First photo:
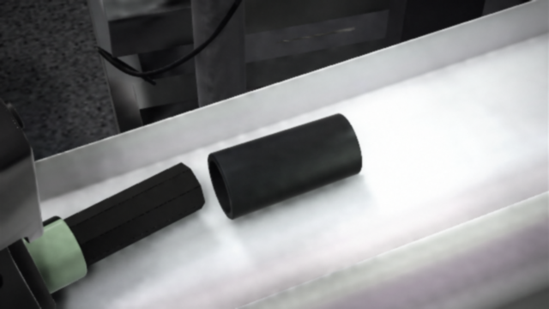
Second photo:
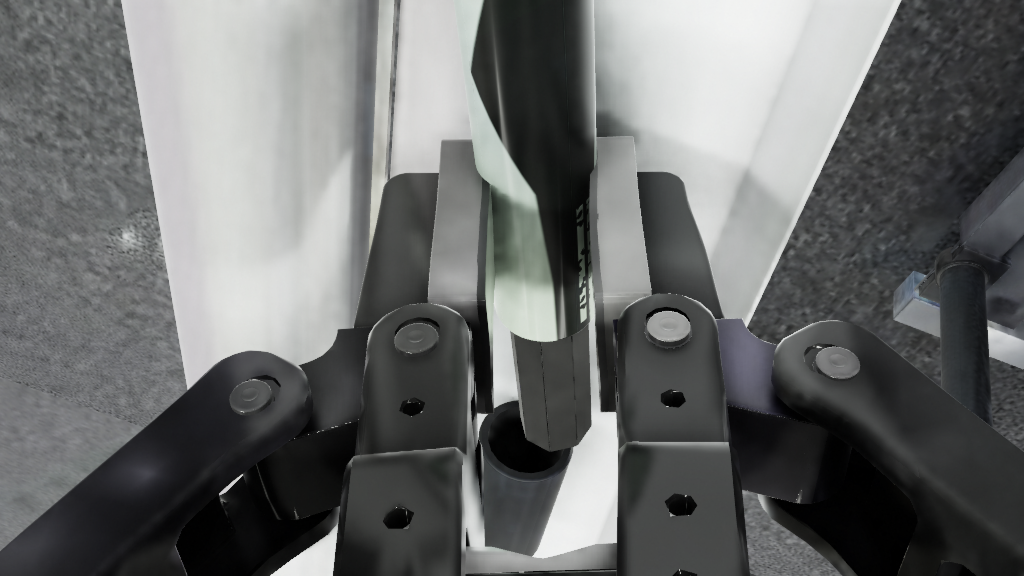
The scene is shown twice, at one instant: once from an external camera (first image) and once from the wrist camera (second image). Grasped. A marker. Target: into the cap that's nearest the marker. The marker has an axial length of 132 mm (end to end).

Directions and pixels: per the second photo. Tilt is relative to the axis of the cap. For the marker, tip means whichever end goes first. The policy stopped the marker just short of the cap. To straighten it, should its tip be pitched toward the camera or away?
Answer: Its tip should be pitched toward the camera.
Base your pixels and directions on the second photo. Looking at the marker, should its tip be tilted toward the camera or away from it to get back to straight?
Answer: toward
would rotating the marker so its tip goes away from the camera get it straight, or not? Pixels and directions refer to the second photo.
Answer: no
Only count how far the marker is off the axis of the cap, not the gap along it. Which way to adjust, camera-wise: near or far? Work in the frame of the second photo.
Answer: Near.
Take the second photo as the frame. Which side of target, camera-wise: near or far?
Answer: Far.
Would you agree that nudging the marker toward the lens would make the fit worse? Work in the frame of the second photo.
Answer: No
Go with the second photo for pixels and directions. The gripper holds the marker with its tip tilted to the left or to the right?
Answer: The tip is tilted to the right.
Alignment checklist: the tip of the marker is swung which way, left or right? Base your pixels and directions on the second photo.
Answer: right
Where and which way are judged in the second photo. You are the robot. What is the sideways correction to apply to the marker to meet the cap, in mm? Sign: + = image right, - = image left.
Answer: -5 mm
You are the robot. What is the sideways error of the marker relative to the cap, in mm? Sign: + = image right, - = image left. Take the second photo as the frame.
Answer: +5 mm
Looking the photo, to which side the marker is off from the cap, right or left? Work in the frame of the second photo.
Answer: Right
